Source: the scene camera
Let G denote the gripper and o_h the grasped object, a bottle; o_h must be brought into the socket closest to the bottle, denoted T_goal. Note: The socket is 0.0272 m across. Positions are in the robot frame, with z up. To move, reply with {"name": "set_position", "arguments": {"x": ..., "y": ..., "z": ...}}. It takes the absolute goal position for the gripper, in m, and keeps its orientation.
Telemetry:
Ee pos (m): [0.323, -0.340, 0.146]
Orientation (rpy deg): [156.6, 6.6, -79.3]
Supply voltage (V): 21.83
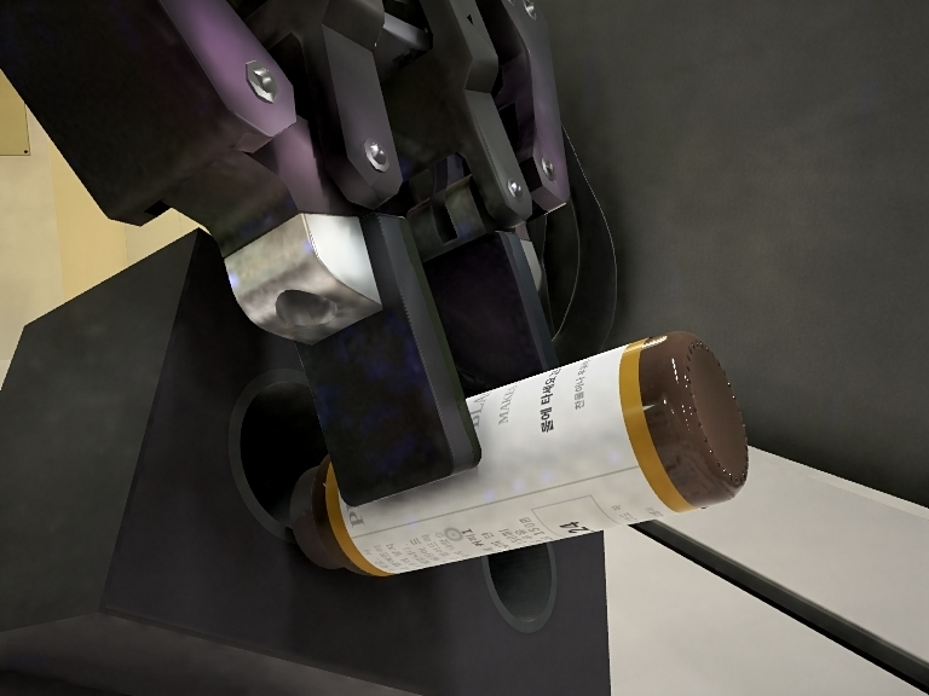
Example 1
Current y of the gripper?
-0.340

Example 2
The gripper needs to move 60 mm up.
{"name": "set_position", "arguments": {"x": 0.323, "y": -0.340, "z": 0.206}}
